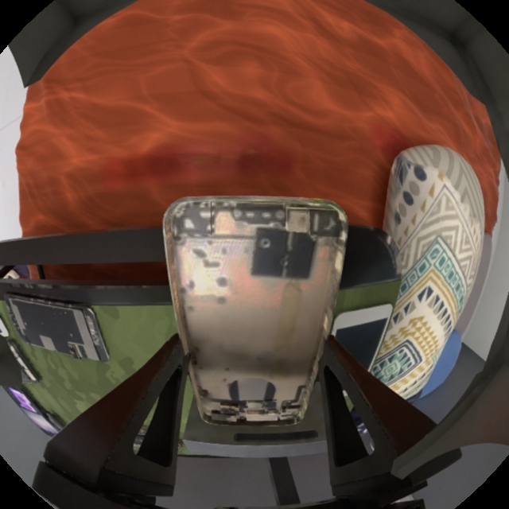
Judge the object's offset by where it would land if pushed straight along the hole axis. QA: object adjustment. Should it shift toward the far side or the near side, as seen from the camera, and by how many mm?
Far side, 6 mm
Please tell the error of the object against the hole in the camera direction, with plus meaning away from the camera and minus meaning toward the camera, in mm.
-6 mm
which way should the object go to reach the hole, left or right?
right
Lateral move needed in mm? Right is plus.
18 mm
